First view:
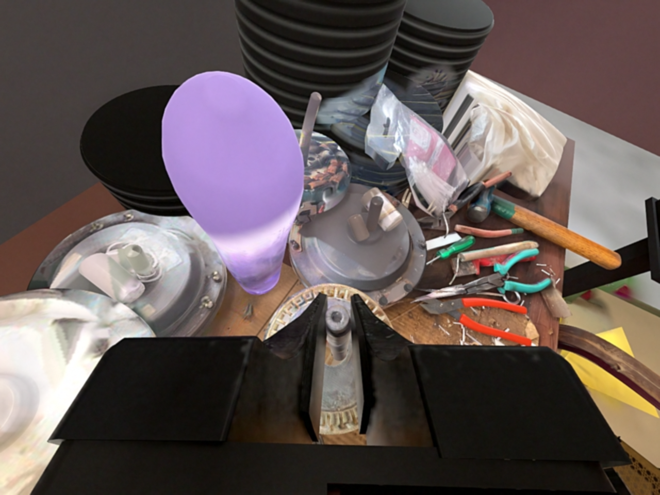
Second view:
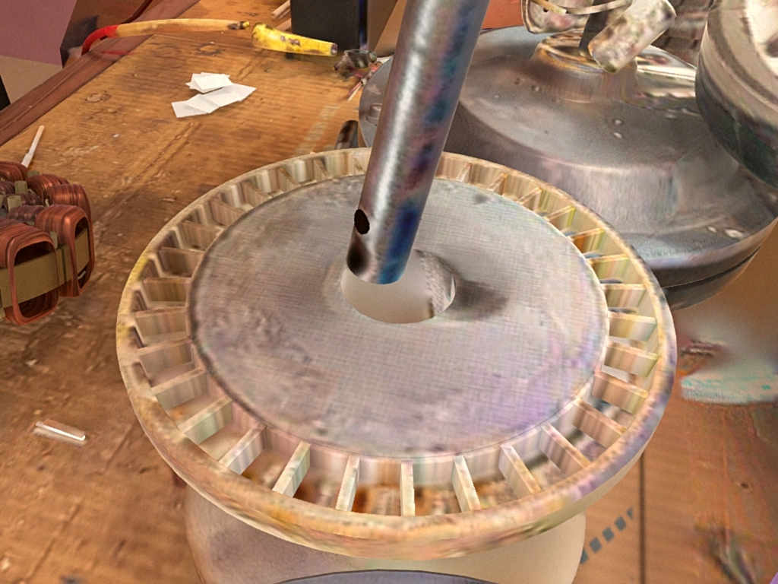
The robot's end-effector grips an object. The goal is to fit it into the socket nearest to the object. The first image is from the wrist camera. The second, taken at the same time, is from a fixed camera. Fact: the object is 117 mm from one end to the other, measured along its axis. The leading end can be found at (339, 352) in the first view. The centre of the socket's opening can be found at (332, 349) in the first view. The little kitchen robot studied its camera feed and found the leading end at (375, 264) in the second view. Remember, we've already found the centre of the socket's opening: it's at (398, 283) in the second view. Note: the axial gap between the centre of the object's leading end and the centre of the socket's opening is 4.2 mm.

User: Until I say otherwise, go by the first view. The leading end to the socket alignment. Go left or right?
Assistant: Left
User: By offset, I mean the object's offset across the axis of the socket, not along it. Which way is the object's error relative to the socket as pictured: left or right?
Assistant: Right
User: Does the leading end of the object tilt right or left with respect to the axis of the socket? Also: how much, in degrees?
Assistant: Right, 10°
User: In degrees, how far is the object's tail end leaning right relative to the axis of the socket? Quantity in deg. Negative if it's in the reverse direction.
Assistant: -10
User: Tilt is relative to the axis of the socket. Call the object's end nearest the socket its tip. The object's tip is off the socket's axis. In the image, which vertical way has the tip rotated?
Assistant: Down
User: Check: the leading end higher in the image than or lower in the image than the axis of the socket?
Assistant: Lower
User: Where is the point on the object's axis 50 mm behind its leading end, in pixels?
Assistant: (338, 341)
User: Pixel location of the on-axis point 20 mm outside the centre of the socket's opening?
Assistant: (336, 346)
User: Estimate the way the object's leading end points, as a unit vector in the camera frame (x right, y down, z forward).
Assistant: [0.04, 0.51, 0.86]
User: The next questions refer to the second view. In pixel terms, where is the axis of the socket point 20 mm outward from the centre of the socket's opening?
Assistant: (402, 213)
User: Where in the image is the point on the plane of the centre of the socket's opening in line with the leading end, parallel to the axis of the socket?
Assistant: (374, 278)
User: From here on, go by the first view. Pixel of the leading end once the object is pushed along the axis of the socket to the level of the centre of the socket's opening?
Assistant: (338, 352)
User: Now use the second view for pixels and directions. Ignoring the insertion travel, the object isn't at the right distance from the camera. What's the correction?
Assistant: Bring it closer to the camera.
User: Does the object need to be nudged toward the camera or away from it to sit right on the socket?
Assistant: Toward it
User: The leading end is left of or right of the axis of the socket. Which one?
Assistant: Left
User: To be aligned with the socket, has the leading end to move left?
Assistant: No
